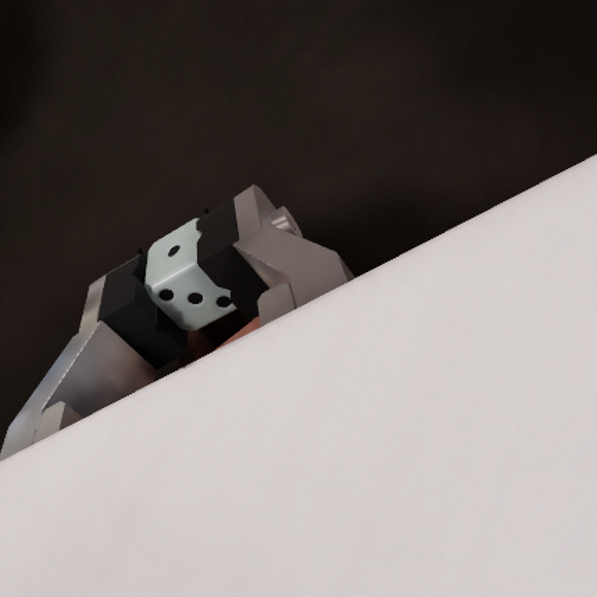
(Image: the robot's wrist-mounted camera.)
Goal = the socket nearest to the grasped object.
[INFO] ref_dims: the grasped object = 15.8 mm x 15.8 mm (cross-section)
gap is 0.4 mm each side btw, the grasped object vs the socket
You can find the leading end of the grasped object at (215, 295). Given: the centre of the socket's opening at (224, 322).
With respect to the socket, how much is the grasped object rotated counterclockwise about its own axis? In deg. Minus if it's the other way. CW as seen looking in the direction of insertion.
-9
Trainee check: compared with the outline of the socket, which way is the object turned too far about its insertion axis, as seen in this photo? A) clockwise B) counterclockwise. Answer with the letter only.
A
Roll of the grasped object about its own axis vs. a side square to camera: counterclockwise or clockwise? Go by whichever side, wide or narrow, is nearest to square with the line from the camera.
Clockwise
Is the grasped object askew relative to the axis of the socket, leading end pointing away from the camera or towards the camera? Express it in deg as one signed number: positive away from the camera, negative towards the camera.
+17
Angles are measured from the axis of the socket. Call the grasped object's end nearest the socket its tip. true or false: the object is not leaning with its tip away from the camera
false
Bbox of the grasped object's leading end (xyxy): [186, 256, 249, 338]
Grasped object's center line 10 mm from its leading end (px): (189, 267)
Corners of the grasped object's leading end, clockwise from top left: (187, 287), (242, 256), (249, 305), (186, 338)
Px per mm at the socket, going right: 4.6
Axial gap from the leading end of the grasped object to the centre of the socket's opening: 5.8 mm
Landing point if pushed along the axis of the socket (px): (233, 314)
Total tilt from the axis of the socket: 17°
